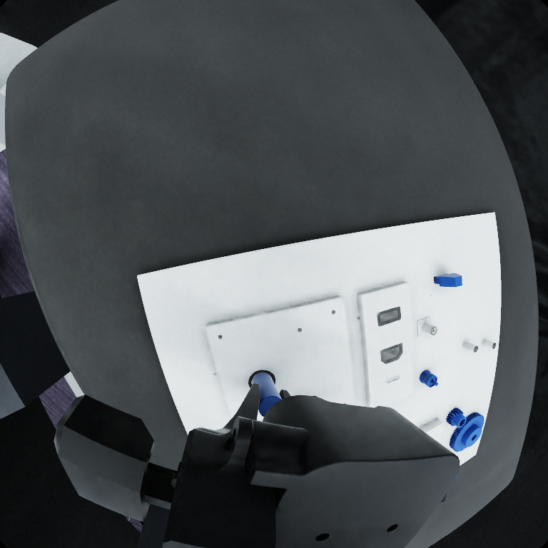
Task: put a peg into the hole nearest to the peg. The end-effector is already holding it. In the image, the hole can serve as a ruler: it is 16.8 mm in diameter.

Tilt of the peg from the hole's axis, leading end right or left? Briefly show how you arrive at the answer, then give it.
Leading end at [262, 381]
30 mm back along its center line: [267, 395]
If it were straight, that would be at [265, 401]
The difference has a component of 2.4 px right
At about 1.46 px/mm, that's 2.4 / 1.46 = 1.6 mm
Its back end leans asin(1.6 / 30) = 3° that way, so its leading end points left
=> left
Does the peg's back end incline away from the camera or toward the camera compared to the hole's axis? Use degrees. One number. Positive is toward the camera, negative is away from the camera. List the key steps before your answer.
If it were straight, the peg would be seen about 28° from end-on
It's seen about 21° from end-on
Its back end leans 28 - 21 = 7° toward the camera, so its leading end points away from the camera
=> 7
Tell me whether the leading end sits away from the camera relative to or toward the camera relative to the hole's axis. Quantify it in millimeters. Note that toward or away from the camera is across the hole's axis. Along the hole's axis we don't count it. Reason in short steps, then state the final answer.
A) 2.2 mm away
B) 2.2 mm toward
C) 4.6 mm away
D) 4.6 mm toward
Leading end at [262, 381], hole at [262, 381]
Gap along the axis ≈ 4.0 mm
Pushed straight in, it lands at [261, 379]
Its miss has a component of 2.4 px toward the camera
Scale that way ≈ 1.07 px/mm
Offset = 2.4 / 1.07 = 2.2 mm
=> B
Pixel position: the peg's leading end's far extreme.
[263, 390]
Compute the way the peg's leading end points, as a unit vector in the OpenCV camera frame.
[-0.16, 0.07, 0.98]
